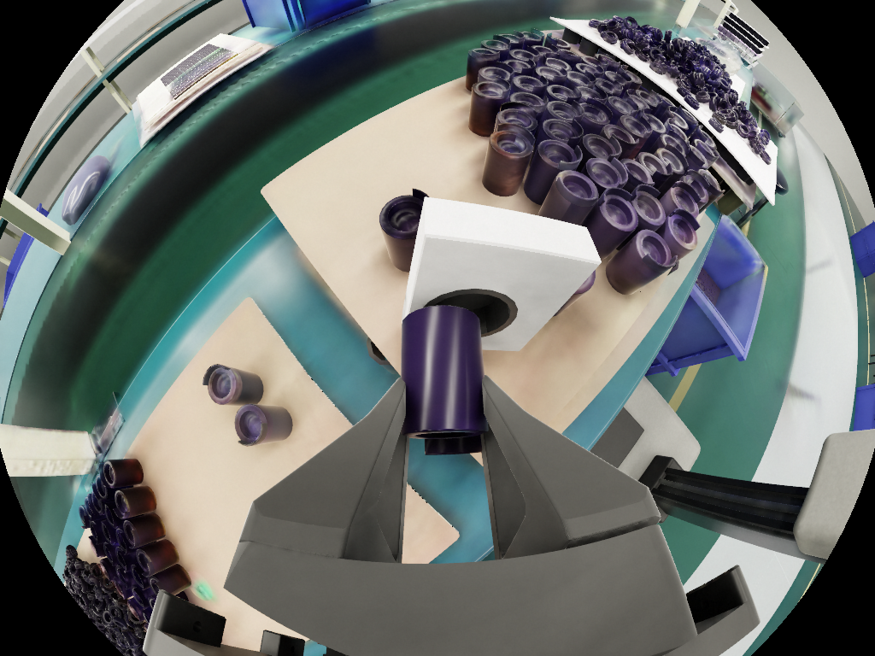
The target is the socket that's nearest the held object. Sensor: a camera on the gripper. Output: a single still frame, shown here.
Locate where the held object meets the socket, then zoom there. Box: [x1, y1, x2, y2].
[290, 240, 550, 500]
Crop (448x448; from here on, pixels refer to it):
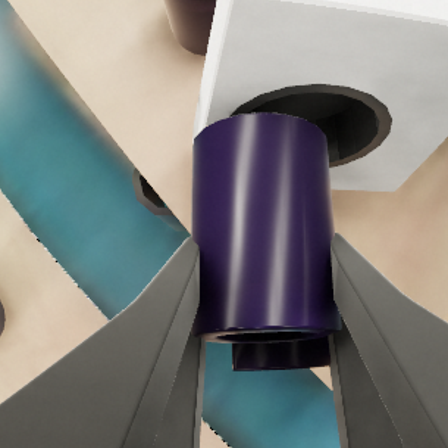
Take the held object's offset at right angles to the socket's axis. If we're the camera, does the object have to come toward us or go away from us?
away from us
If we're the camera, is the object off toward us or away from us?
toward us
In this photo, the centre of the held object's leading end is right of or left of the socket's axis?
Left
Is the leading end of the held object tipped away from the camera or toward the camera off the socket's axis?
Toward
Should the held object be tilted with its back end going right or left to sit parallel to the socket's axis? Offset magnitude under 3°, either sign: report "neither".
neither
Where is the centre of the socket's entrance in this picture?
(307, 133)
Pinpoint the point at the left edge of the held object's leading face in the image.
(193, 147)
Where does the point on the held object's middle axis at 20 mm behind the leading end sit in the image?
(262, 228)
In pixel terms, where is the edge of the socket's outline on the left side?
(235, 138)
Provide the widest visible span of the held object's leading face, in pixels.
134
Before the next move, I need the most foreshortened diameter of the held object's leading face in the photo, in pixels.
59
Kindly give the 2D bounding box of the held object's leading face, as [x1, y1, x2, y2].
[192, 110, 326, 170]
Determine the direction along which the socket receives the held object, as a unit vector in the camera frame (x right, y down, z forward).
[-0.03, -0.88, 0.47]
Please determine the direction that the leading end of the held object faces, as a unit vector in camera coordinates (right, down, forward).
[-0.03, -0.91, 0.42]
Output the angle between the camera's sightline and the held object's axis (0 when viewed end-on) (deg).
64
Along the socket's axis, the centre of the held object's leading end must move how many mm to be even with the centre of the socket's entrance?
3.8 mm
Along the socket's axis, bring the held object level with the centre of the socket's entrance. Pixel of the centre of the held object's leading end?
(259, 129)
